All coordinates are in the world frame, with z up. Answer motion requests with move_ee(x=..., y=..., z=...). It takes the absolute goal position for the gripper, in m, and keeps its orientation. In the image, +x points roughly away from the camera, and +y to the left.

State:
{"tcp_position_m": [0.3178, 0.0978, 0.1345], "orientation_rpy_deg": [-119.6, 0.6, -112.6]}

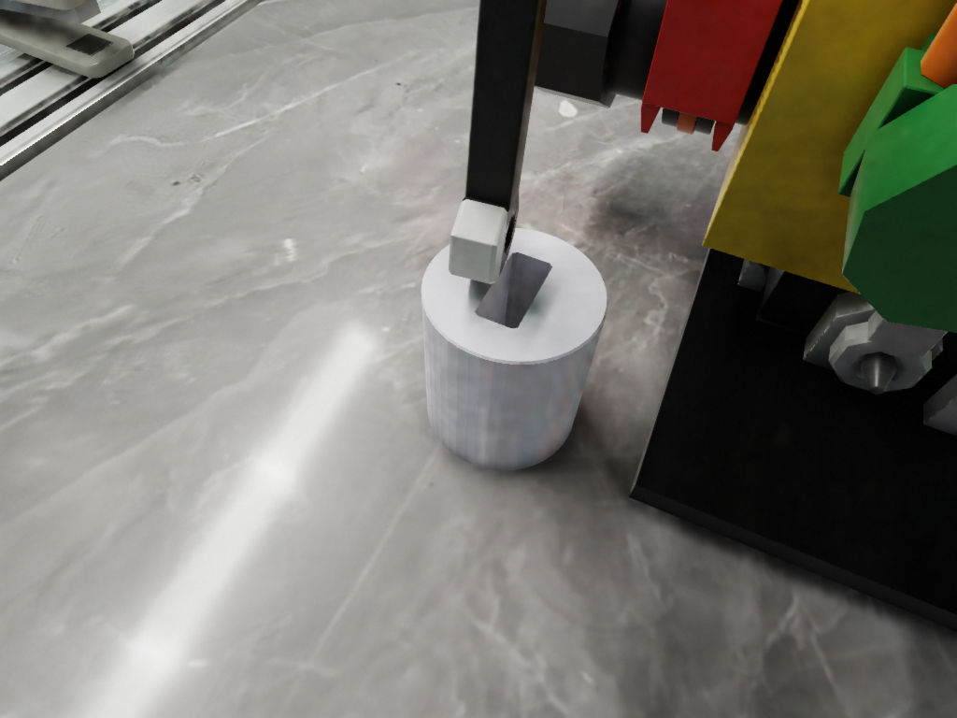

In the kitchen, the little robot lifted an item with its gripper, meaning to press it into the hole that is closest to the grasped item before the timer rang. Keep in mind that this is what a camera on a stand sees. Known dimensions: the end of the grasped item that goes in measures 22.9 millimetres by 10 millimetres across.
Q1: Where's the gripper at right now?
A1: [0.3178, 0.0978, 0.1345]
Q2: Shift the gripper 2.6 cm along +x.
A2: move_ee(x=0.3438, y=0.0978, z=0.1345)
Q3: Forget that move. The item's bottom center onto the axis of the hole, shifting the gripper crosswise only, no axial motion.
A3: move_ee(x=0.3147, y=0.0899, z=0.1345)
